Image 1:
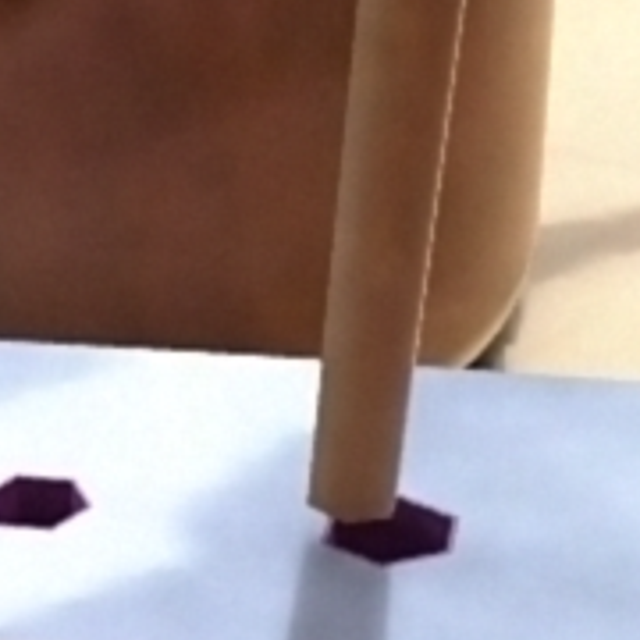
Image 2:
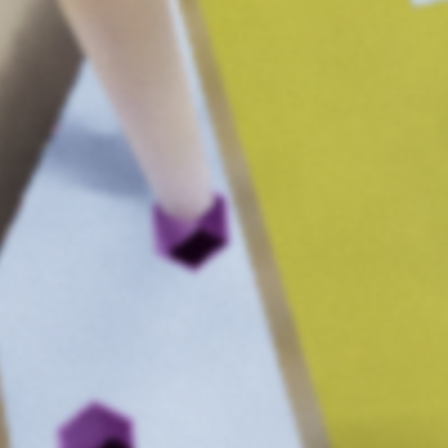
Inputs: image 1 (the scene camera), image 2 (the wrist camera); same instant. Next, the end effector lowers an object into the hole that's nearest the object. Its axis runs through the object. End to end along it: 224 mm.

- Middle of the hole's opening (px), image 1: [390, 530]
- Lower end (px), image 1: [352, 500]
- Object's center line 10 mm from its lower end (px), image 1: [373, 316]
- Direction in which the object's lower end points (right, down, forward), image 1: [0.02, 0.83, 0.56]
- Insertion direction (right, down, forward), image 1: [0.10, 0.82, 0.57]
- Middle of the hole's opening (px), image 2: [191, 224]
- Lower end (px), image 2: [186, 192]
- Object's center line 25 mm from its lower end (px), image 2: [172, 152]
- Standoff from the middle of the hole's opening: 2.2 mm
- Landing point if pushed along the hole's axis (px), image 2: [188, 197]
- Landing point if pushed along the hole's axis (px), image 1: [350, 538]

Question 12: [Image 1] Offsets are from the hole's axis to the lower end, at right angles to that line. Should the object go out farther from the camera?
Yes

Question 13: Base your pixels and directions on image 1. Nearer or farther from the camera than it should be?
nearer

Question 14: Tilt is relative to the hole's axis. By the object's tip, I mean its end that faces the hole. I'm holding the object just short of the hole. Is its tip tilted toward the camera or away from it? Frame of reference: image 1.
Toward the camera.

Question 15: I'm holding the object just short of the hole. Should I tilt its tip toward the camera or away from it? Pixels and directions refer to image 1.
Away from the camera.

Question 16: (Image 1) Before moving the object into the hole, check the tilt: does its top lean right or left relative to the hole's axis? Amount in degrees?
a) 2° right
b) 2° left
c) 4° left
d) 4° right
d

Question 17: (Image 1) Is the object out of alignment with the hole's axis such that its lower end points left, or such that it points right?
Left

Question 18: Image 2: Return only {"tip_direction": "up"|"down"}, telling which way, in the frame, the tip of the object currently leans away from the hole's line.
{"tip_direction": "up"}

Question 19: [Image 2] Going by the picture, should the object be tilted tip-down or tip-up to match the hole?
tip-down
